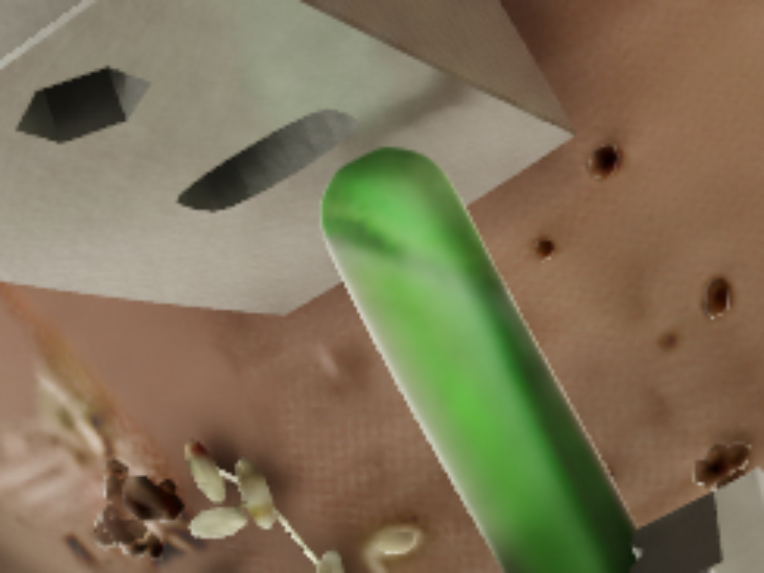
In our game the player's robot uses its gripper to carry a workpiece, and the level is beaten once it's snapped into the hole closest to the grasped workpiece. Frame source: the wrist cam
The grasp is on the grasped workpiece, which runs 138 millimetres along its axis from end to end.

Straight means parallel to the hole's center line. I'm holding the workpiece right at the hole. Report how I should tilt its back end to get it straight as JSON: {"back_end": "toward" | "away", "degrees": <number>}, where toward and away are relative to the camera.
{"back_end": "toward", "degrees": 8}
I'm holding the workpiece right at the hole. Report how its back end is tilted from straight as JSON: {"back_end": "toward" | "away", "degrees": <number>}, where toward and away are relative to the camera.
{"back_end": "away", "degrees": 8}
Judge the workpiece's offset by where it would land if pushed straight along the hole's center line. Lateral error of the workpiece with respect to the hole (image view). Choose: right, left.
Right
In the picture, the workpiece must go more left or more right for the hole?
More left
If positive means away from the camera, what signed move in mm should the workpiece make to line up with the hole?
-2.3 mm
